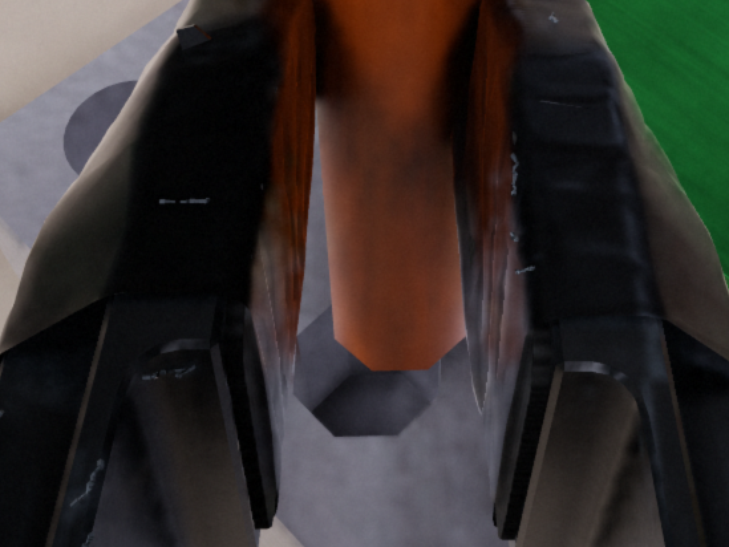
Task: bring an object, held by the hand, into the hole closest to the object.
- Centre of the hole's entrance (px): (368, 363)
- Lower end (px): (400, 316)
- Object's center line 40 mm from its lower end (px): (397, 56)
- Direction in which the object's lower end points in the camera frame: [-0.05, 0.76, 0.65]
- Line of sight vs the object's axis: 37°
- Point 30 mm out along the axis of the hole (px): (358, 251)
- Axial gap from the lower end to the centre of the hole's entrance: 9.6 mm
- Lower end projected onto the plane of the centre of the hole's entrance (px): (401, 348)
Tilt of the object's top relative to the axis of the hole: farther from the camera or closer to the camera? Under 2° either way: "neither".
Farther
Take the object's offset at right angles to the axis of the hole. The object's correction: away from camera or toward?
Toward the camera.
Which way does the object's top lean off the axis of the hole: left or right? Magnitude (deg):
Right, 1°
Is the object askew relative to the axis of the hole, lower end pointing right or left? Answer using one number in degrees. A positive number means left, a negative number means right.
1
